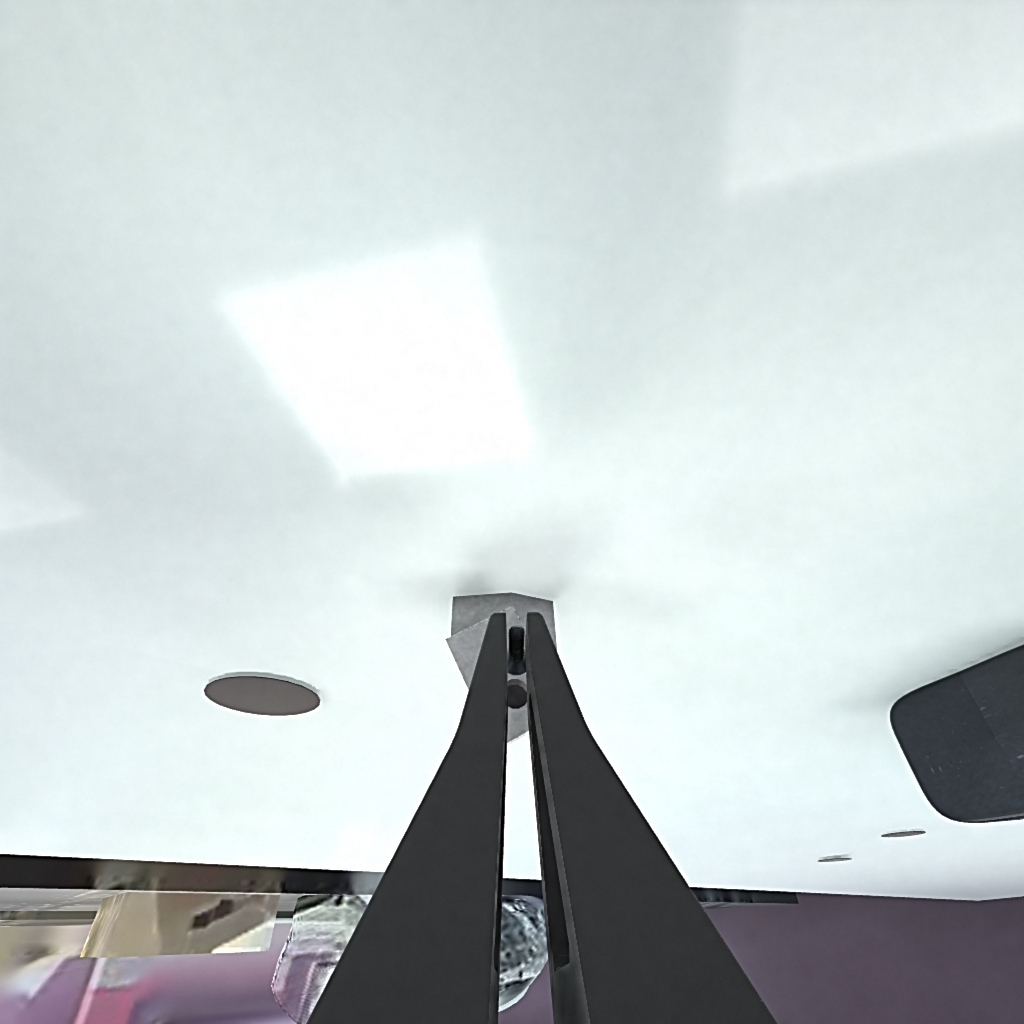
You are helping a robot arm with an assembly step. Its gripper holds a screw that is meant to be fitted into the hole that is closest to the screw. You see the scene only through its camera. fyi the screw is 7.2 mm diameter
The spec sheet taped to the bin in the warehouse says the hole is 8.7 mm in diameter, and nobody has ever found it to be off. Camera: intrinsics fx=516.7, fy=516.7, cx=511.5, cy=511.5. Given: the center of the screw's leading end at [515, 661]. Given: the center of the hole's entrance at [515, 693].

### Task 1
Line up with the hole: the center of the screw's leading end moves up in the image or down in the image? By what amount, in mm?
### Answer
down, 3.0 mm
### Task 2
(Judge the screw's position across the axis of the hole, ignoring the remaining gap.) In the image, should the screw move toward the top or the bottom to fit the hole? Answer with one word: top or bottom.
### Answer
bottom
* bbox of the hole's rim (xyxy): [500, 678, 529, 708]
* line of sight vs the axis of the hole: 7.6 degrees
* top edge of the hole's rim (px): [515, 678]
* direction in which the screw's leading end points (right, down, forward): [0.00, 0.61, 0.79]
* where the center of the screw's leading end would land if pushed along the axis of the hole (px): [513, 683]
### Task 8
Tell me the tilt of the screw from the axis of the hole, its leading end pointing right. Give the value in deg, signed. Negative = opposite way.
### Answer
0.4
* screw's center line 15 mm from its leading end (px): [516, 635]
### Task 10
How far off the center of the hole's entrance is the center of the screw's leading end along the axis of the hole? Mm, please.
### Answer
Can't tell exactly when looking along the axis: about 23 to 40 mm. A look from the side would help.
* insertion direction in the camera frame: [-0.01, 0.45, 0.89]
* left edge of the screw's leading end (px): [501, 661]
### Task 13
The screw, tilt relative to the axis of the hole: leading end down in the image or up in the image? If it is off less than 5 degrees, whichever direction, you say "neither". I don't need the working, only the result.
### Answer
down
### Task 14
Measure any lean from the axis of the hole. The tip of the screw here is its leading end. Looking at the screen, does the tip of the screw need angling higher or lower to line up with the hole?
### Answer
Higher
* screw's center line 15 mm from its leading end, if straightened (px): [517, 647]
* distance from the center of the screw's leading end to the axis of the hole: 3.0 mm
